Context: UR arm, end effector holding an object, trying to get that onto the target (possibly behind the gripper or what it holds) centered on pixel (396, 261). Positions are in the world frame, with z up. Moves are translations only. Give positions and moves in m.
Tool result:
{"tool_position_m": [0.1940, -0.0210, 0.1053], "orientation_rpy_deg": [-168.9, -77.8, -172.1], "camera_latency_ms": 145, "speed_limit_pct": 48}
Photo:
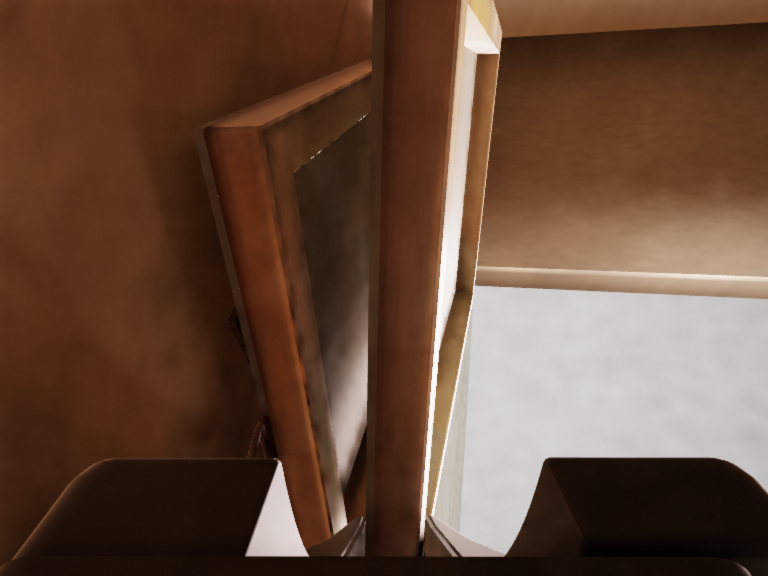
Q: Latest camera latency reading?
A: 145 ms
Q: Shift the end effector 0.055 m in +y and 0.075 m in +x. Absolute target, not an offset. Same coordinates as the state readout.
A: [0.2690, 0.0340, 0.1053]
